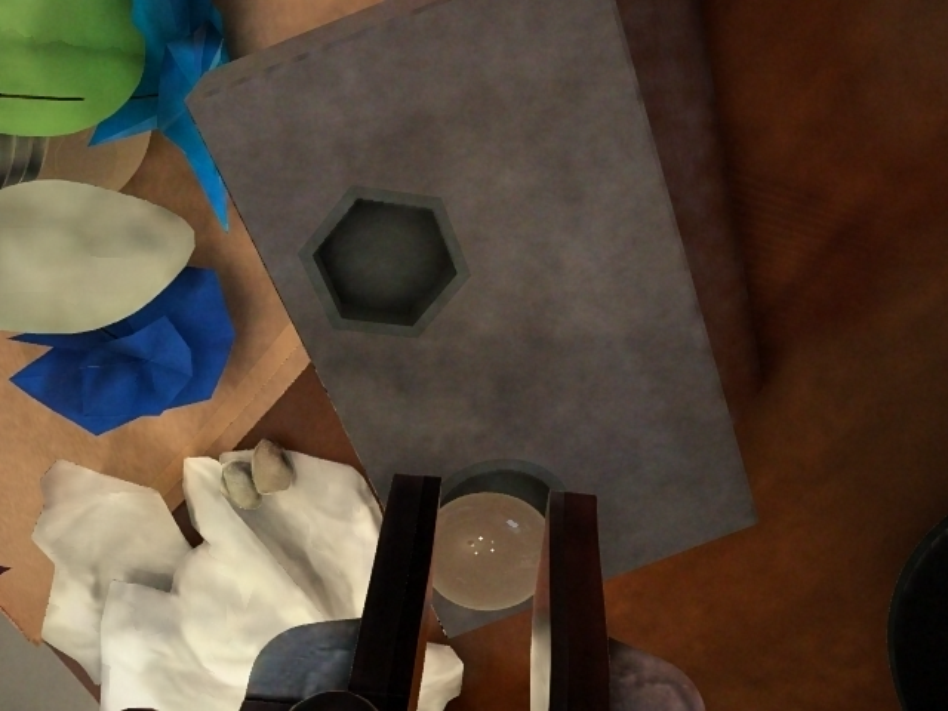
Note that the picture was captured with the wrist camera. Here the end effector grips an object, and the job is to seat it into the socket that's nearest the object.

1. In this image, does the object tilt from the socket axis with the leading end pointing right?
yes

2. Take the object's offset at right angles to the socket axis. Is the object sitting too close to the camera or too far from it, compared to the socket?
Too close

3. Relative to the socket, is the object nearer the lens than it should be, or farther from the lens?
Nearer

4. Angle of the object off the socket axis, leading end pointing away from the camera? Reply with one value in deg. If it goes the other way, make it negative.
-4

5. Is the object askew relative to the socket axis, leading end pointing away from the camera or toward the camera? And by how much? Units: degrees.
toward, 4°

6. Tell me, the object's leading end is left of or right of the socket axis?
left

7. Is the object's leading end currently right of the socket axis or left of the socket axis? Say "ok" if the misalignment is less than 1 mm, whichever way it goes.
left

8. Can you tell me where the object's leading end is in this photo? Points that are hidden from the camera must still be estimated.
(488, 532)

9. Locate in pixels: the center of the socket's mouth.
(497, 524)

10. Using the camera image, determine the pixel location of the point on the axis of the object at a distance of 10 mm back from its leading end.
(486, 580)

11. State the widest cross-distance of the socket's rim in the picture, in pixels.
130 px

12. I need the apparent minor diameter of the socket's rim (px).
104 px

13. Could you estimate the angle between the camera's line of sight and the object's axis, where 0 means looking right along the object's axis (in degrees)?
41°

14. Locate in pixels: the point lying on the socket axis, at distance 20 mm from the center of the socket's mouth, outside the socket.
(517, 601)

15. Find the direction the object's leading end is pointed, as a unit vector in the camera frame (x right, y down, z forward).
[0.05, -0.51, 0.86]

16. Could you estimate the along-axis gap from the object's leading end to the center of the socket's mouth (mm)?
14 mm

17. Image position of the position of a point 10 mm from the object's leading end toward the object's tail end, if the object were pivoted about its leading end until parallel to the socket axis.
(498, 574)

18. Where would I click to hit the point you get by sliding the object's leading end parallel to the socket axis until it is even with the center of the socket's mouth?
(476, 482)

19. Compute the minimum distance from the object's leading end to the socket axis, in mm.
9 mm

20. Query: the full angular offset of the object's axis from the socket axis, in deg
12°
